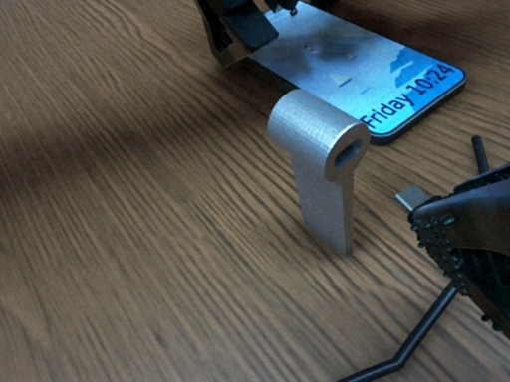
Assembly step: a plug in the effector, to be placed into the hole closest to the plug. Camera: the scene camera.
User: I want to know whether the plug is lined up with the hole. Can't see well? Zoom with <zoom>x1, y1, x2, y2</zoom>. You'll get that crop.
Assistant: <zoom>320, 110, 450, 240</zoom>
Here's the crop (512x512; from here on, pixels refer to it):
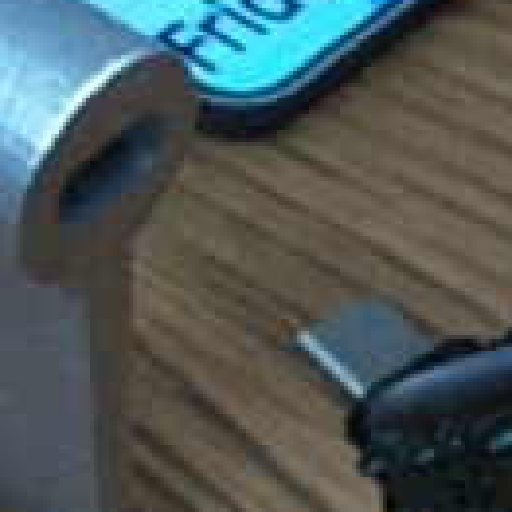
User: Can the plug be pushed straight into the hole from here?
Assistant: Not yet. Tilt the plug's tail end 8.5 degrees up in the image and 6.6 degrees away from the camera, pivoting on its leading end. Then guide it straight in.
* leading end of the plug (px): (335, 320)
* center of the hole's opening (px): (109, 172)
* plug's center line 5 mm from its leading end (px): (382, 363)
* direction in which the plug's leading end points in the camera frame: [-0.47, -0.62, 0.63]
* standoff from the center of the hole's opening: 22.8 mm
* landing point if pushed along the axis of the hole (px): (107, 174)
